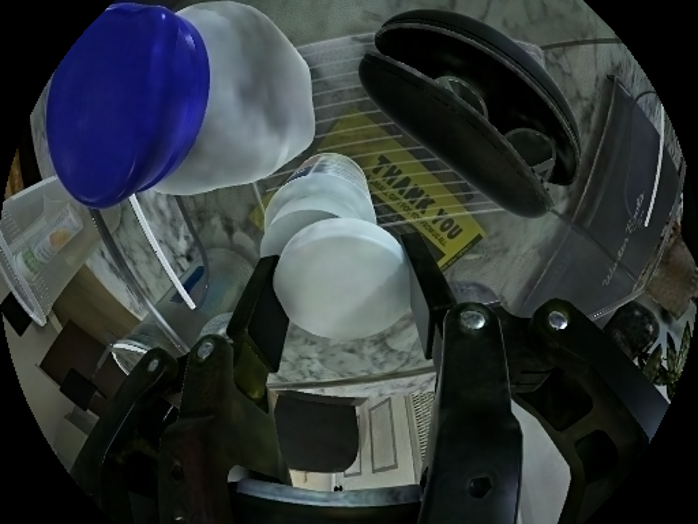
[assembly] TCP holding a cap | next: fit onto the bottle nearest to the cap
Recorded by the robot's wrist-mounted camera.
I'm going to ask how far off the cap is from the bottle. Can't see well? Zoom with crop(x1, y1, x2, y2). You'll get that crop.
crop(200, 80, 510, 390)
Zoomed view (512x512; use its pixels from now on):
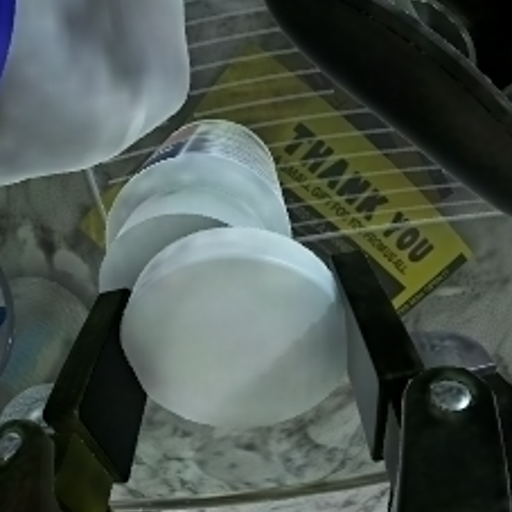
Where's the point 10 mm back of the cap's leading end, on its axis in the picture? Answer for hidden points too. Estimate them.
(235, 356)
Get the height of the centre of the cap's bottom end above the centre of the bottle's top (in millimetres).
4.5 mm
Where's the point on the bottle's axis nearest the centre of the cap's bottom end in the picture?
(183, 311)
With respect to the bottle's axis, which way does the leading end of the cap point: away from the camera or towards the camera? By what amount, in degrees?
0 degrees
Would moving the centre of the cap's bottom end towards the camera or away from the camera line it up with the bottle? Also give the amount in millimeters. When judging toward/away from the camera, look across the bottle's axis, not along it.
Towards, 2.1 mm
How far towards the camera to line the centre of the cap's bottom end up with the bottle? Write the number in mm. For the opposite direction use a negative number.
2.1
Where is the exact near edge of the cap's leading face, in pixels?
(252, 226)
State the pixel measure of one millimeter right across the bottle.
4.5
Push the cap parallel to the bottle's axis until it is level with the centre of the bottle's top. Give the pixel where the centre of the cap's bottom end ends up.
(237, 312)
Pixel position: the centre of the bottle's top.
(186, 299)
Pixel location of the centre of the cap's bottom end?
(236, 324)
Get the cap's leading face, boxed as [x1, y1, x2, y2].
[131, 226, 343, 395]
